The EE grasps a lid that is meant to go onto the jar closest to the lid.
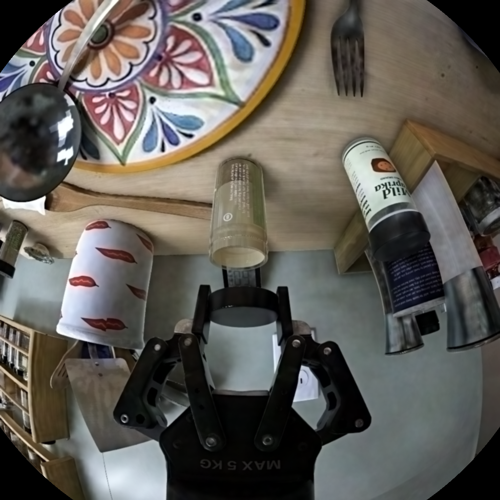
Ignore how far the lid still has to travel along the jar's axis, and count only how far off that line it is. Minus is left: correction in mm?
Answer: -3.4 mm

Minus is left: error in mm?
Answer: 3.4 mm

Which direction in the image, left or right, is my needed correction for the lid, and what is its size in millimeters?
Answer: Left, 3.4 mm

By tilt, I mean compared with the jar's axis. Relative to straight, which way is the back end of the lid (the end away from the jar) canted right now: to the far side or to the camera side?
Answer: Camera side
